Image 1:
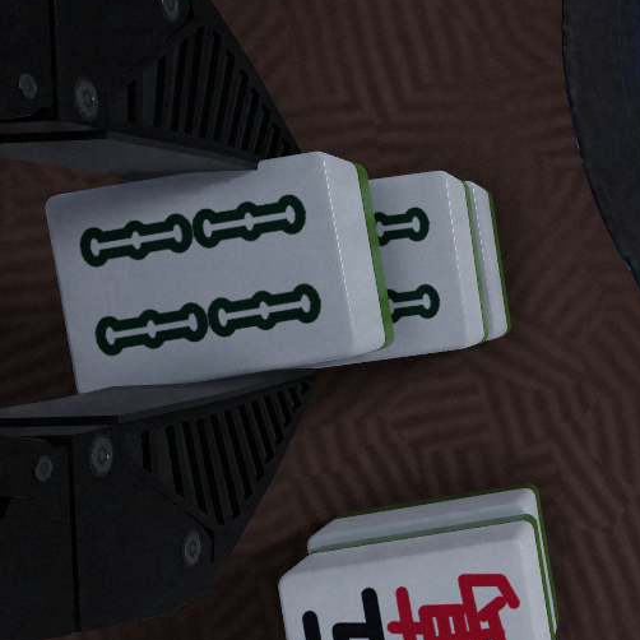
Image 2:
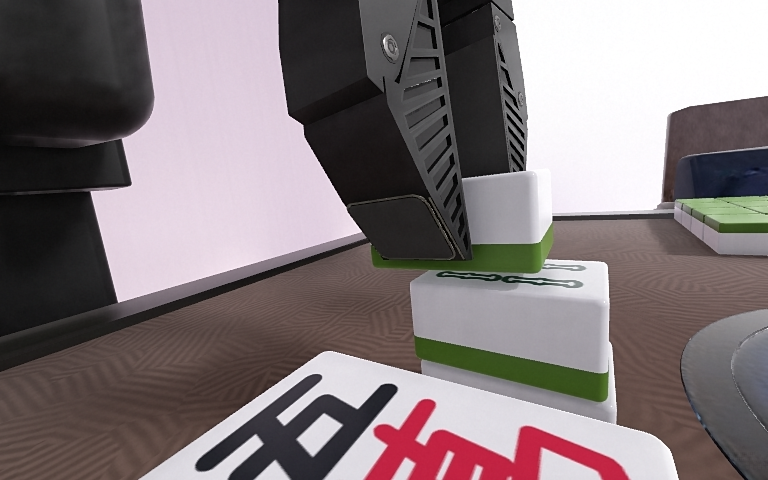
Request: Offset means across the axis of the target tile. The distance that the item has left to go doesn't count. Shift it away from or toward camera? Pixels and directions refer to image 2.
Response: Toward
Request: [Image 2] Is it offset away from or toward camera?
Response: Away
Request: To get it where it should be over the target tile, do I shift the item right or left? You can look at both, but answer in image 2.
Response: right
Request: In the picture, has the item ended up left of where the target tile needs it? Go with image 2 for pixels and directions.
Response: Yes
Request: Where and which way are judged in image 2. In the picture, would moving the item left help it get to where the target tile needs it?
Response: No
